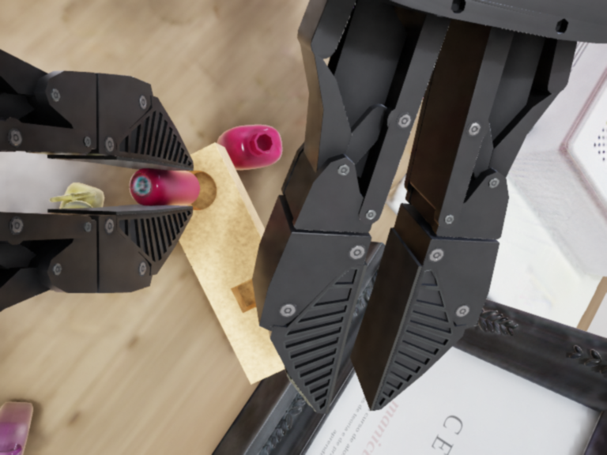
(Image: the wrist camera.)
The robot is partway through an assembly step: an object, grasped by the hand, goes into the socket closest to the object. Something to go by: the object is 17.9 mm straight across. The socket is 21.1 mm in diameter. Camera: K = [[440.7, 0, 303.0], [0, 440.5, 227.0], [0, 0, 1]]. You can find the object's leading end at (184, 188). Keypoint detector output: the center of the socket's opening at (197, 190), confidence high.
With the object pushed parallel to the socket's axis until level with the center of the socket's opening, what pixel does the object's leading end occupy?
(187, 188)
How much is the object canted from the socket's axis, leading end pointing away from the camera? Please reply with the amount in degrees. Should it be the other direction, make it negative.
-13
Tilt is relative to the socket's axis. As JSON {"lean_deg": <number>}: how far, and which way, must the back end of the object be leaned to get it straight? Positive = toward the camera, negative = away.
{"lean_deg": 13}
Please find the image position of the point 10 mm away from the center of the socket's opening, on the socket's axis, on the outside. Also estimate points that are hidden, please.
(191, 190)
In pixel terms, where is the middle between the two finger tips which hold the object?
(164, 187)
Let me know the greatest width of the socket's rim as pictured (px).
40
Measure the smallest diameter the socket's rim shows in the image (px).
39
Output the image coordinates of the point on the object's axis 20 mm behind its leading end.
(163, 187)
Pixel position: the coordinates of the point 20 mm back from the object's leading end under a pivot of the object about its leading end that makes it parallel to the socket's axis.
(172, 187)
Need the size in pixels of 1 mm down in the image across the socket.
1.9
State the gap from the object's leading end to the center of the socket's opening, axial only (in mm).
5.4
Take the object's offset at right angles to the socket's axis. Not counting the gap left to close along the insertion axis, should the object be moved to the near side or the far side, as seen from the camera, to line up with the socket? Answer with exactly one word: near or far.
near
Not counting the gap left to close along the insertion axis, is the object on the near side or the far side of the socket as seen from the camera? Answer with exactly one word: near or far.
far
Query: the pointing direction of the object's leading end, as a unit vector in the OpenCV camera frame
[0.25, -0.07, 0.97]
